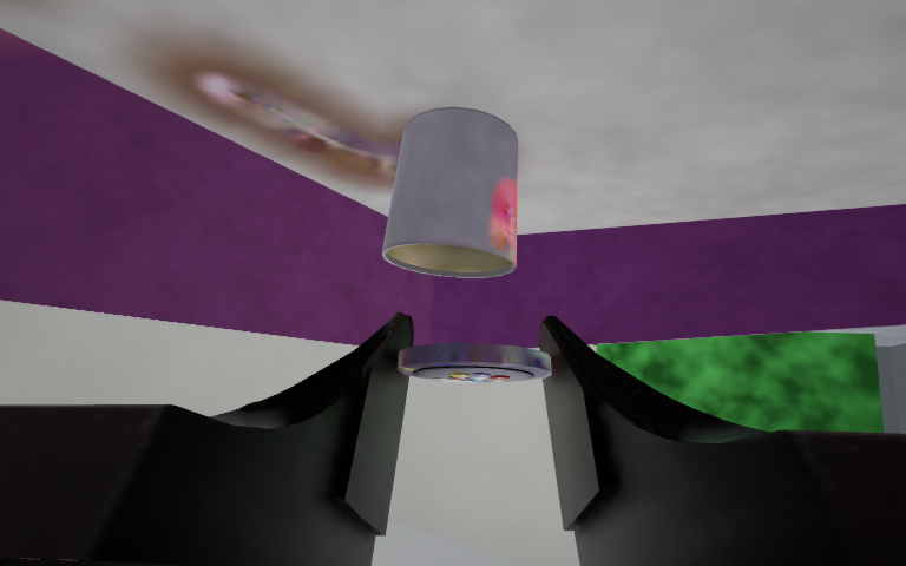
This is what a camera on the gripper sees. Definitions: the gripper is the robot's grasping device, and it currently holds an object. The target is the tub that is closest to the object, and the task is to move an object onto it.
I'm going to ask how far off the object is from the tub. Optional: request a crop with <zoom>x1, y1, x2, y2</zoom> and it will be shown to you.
<zoom>400, 170, 640, 410</zoom>
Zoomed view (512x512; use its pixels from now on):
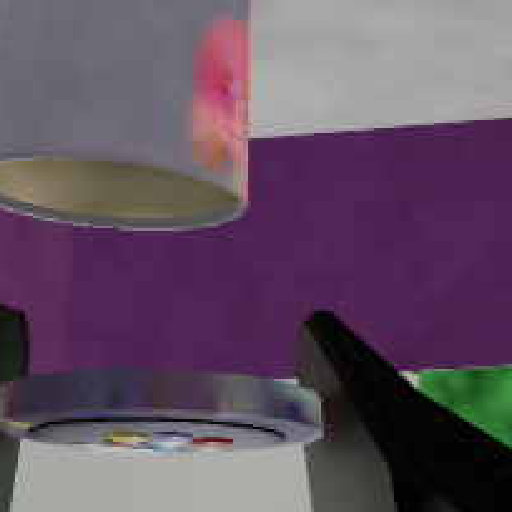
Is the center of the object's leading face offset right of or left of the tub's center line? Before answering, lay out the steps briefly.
Leading end at (156, 400), tub at (104, 198)
Gap along the axis ≈ 29.9 mm
Pushed straight on, it lands at (172, 205)
Its miss has a component of 68.5 px right
Scale that way ≈ 6.46 px/mm
Offset = 68.5 / 6.46 = 10.6 mm
Answer: Right
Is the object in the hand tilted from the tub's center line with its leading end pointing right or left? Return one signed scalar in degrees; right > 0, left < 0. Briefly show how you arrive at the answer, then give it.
Leading end at (156, 400)
10 mm back along its center line: (155, 469)
If it were straight, that would be at (150, 469)
The difference has a component of 4.3 px right
At about 6.89 px/mm, that's 4.3 / 6.89 = 0.6 mm
Its back end leans asin(0.6 / 10) = 3° that way, so its leading end points left
Answer: -3
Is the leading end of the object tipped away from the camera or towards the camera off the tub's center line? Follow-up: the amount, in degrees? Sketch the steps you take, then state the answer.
If it were straight, the object would be seen about 89° from end-on
It's seen about 81° from end-on
Its back end leans 89 - 81 = 8° towards the camera, so its leading end points away from the camera
Answer: Away, 8 deg
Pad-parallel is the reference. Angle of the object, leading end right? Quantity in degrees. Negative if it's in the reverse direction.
0
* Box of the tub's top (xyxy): [14, 173, 193, 220]
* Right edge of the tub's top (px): (195, 207)
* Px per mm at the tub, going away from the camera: 1.6
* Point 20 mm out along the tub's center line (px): (91, 327)
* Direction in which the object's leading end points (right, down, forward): [0.03, -0.94, 0.33]
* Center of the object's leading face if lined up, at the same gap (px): (85, 393)
